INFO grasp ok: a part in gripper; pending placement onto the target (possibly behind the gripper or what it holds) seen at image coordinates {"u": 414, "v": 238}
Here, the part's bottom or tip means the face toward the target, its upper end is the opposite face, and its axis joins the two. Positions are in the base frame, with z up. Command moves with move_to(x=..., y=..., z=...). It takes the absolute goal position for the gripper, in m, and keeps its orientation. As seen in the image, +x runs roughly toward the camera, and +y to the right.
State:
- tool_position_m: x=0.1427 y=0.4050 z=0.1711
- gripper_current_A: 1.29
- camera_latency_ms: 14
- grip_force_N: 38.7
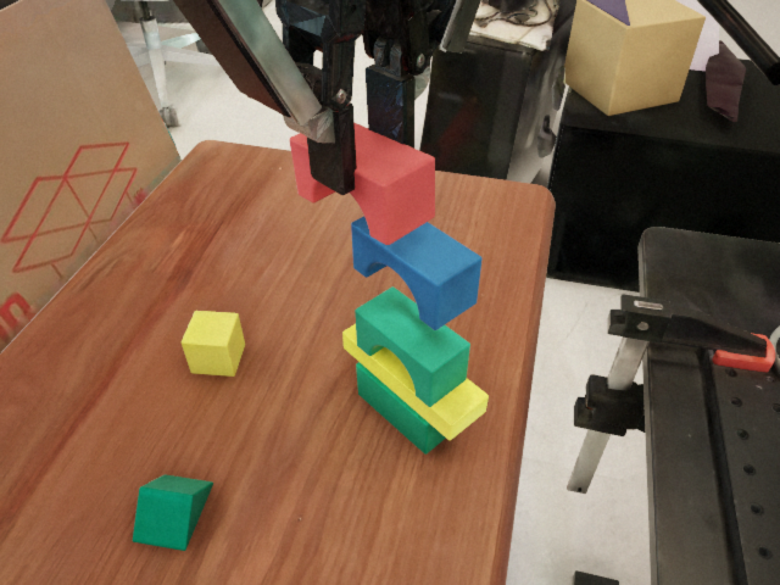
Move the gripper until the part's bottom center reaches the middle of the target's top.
move_to(x=0.1435, y=0.4277, z=0.1534)
